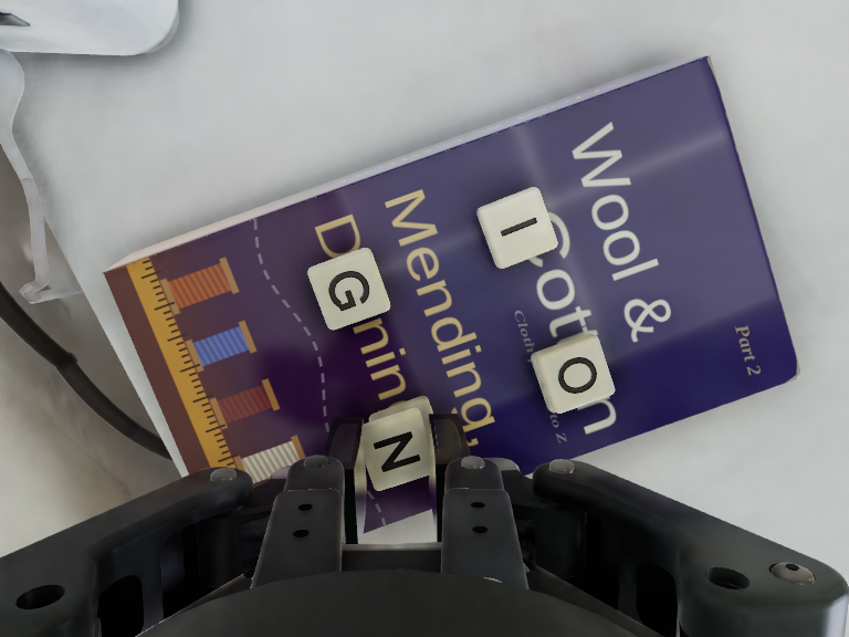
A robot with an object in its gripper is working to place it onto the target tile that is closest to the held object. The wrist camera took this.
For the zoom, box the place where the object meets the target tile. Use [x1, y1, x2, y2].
[320, 360, 490, 530]
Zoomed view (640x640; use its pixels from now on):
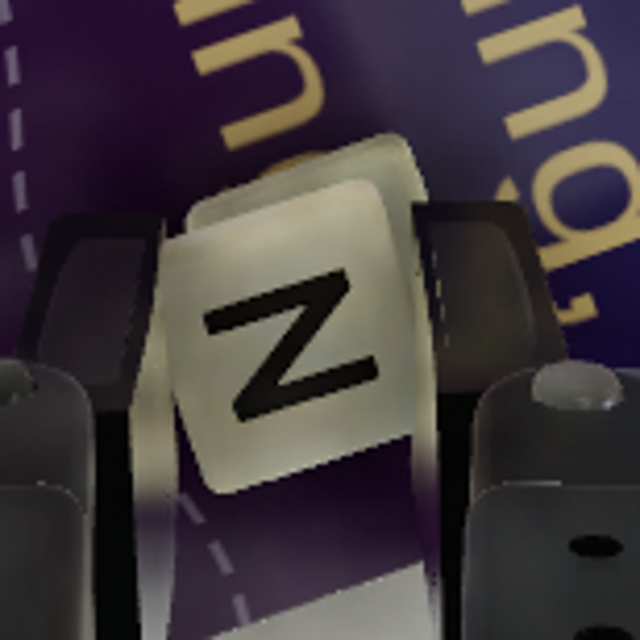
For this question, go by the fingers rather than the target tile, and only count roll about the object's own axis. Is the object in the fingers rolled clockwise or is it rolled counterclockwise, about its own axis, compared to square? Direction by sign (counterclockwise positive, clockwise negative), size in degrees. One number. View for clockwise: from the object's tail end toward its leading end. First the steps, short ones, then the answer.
Across its leading end, its midline runs from (171, 366) to (411, 287)
Square in the fingers, that would run from (164, 329) to (417, 324)
So it's rolled about 18° counterclockwise
Answer: 18
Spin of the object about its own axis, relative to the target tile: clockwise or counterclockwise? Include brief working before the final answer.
Across its leading end, its midline runs from (171, 366) to (411, 287)
Matched to the target tile, that would run from (173, 370) to (409, 283)
So it's rolled about 2° clockwise
Answer: Clockwise
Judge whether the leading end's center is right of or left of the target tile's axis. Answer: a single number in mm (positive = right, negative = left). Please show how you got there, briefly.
Leading end at (291, 327), target tile at (332, 290)
Gap along the axis ≈ 10.0 mm
Pushed straight on, it lands at (291, 286)
Its miss has a component of 41.0 px left
Scale that way ≈ 12.45 px/mm
Offset = 41.0 / 12.45 = 3.3 mm
Answer: -3.3
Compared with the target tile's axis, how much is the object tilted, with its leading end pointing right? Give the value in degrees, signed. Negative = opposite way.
0
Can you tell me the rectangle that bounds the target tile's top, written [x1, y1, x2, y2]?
[176, 137, 486, 440]
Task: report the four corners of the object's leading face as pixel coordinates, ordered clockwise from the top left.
(130, 250), (372, 171), (449, 402), (211, 480)
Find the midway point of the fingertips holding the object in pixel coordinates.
(296, 344)
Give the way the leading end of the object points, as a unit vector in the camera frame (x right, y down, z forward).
[-0.04, -0.14, 0.99]
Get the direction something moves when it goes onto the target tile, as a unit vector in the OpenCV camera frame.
[-0.04, -0.13, 0.99]
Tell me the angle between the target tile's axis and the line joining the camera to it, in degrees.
18 degrees
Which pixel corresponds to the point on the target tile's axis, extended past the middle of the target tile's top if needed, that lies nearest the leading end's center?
(334, 331)
